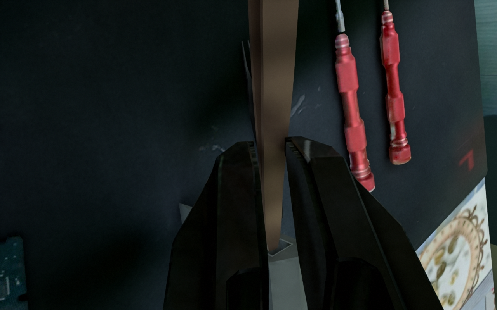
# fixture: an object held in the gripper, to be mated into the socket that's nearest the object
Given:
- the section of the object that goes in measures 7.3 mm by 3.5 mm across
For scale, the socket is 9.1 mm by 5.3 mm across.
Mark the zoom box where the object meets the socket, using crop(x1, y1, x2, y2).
crop(210, 160, 360, 310)
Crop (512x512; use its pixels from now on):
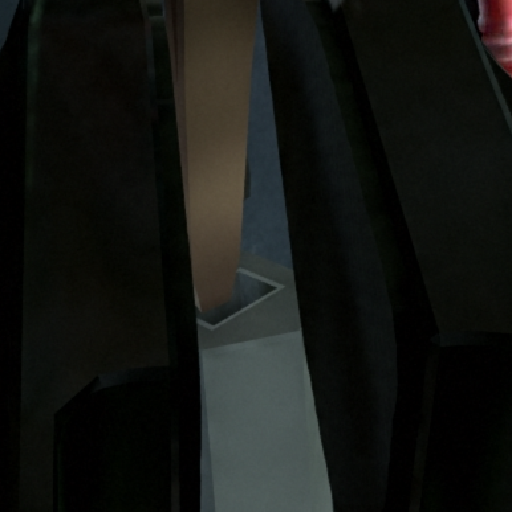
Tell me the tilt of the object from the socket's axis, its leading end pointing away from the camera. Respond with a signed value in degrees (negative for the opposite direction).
+17
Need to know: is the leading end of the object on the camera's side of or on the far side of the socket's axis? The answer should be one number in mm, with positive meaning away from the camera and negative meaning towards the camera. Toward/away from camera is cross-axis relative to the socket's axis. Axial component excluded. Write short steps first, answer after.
Leading end at (209, 298), socket at (226, 297)
Gap along the axis ≈ 1.3 mm
Pushed straight in, it lands at (210, 310)
Its miss has a component of 11.6 px towards the camera
Scale that way ≈ 5.27 px/mm
Offset = 11.6 / 5.27 = 2.2 mm
=> -2.2
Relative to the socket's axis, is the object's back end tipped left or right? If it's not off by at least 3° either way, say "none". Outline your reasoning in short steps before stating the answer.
Leading end at (209, 298)
30 mm back along its center line: (210, 54)
If it were straight, that would be at (185, 8)
The difference has a component of 21.1 px right
At about 11.36 px/mm, that's 21.1 / 11.36 = 1.9 mm
Its back end leans asin(1.9 / 30) = 4° that way, so its leading end points left
=> right
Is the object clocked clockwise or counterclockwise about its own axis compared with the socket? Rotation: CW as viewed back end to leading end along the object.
clockwise
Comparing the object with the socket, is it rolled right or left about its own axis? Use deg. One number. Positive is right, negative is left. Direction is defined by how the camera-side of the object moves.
-15
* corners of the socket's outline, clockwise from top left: (175, 307), (238, 271), (277, 288), (213, 325)
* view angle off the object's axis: 43°
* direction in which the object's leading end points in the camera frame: [0.03, 0.83, 0.56]
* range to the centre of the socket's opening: 13.6 cm
